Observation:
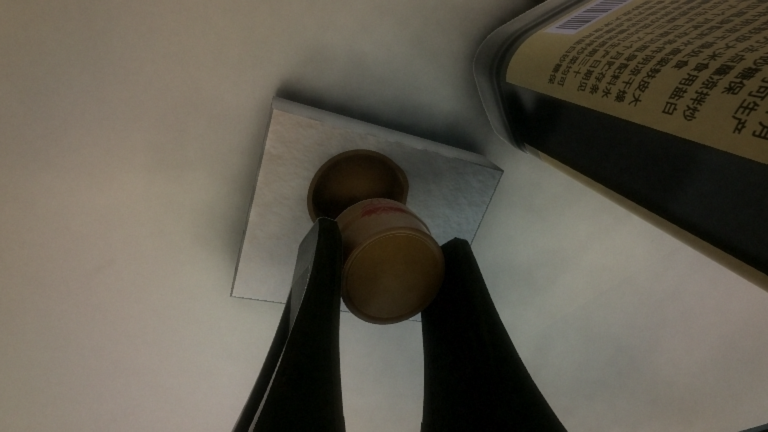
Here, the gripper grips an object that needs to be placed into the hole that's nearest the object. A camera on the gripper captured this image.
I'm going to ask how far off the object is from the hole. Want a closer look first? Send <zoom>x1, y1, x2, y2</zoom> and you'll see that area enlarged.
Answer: <zoom>230, 90, 450, 310</zoom>
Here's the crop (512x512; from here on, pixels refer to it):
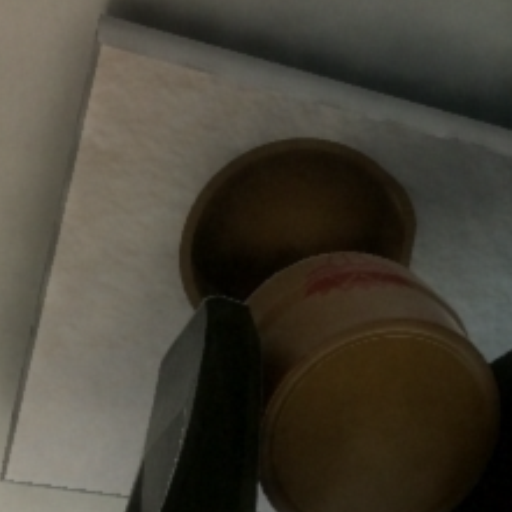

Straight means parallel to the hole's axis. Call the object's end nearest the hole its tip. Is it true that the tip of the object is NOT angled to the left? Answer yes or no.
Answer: no

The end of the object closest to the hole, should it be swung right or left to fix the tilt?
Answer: It should be swung right.

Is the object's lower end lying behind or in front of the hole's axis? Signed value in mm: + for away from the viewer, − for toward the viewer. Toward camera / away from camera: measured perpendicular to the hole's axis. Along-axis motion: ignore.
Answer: 5.3

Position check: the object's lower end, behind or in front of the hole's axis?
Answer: behind

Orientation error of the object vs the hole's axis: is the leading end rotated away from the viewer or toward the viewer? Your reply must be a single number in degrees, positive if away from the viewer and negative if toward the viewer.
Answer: 1

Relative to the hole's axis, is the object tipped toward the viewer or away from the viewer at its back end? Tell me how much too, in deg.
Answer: toward, 1 degree

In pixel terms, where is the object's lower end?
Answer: [334, 360]

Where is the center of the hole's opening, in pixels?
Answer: [300, 251]

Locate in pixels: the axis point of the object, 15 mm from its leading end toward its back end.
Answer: [365, 410]

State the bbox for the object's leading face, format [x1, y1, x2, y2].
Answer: [216, 249, 444, 462]

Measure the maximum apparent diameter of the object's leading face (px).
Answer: 240 px

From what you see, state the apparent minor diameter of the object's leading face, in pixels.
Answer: 203 px

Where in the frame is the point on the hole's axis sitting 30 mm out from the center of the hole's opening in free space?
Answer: [335, 337]

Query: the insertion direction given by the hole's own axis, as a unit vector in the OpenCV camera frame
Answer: [-0.21, -0.43, 0.88]

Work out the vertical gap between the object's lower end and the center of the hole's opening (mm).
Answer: 26.7 mm

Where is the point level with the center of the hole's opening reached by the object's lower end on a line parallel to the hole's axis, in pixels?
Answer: [304, 281]

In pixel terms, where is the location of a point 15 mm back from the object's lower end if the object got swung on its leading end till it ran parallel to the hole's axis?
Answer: [356, 417]

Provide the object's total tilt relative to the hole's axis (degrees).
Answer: 6 degrees

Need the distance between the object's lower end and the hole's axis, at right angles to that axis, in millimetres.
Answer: 5.4 mm
